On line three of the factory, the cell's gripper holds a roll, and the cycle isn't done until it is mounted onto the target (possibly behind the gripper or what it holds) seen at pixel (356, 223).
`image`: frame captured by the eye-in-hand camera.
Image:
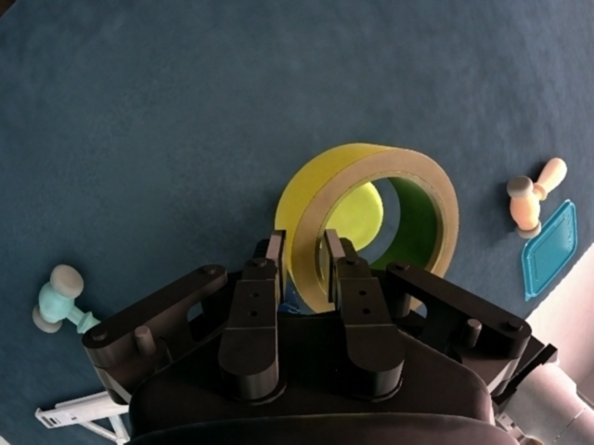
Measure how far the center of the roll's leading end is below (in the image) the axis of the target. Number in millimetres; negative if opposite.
-3.2
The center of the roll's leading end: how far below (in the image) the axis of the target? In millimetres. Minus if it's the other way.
-3.2
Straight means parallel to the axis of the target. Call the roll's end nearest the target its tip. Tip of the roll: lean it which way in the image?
Right
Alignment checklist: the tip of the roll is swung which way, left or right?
left
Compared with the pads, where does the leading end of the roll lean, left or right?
left
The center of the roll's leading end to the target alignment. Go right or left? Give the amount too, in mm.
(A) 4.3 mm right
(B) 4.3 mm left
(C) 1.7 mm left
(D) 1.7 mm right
A
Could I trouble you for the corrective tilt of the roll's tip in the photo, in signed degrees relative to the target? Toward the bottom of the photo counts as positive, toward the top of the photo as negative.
+2°
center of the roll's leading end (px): (352, 220)
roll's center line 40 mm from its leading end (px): (379, 241)
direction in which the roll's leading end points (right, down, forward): [-0.22, -0.29, 0.93]
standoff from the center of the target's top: 3.5 mm
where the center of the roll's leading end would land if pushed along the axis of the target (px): (350, 219)
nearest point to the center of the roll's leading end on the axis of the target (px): (357, 224)
